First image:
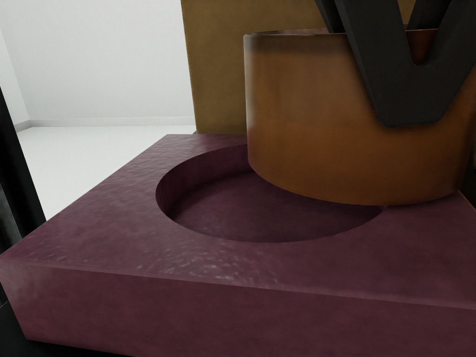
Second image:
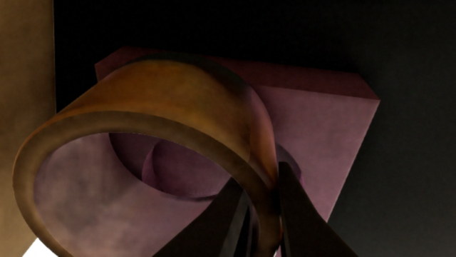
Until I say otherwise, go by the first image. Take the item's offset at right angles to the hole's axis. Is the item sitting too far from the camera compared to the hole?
Yes

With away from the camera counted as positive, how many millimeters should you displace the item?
-20 mm

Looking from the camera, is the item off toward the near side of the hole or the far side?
Far side

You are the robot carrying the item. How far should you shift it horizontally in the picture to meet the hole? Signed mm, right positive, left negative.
-30 mm

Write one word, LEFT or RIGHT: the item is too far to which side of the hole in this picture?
RIGHT

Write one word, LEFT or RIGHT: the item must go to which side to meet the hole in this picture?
LEFT
